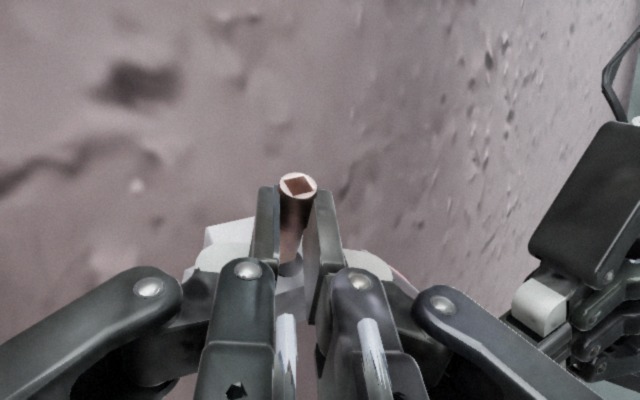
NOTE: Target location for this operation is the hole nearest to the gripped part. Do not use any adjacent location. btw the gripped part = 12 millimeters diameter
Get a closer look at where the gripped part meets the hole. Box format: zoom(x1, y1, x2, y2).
zoom(250, 170, 420, 340)
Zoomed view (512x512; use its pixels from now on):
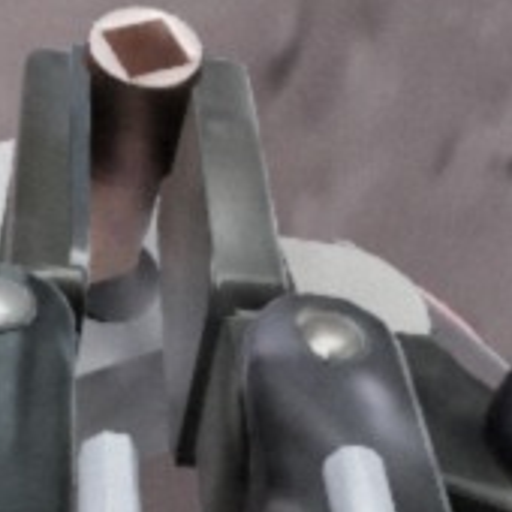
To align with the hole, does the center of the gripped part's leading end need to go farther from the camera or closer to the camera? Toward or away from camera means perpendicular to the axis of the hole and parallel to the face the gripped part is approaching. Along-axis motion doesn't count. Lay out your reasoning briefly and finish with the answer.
Leading end at [101, 257], hole at [107, 275]
Gap along the axis ≈ 7.2 mm
Pushed straight in, it lands at [89, 289]
Its miss has a component of 20.2 px closer to the camera
Scale that way ≈ 7.09 px/mm
Offset = 20.2 / 7.09 = 2.8 mm
So: Farther
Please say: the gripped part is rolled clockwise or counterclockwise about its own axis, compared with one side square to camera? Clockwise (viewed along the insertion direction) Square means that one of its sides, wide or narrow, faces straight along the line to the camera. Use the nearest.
Counterclockwise
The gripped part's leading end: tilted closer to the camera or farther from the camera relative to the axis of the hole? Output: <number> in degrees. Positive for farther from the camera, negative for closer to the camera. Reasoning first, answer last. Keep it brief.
Leading end at [101, 257]
30 mm back along its center line: [140, 74]
If it were straight, that would be at [165, 98]
The difference has a component of 13.9 px farther from the camera
At about 7.58 px/mm, that's 13.9 / 7.58 = 1.8 mm
Its tail end leans asin(1.8 / 30) = 3° that way, so its leading end points closer to the camera
So: -3
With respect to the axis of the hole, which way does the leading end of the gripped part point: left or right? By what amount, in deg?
6 degrees right
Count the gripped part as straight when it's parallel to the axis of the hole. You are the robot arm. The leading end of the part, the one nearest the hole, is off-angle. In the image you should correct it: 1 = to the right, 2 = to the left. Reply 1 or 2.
2
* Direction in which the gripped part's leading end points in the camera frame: [-0.19, 0.70, 0.69]
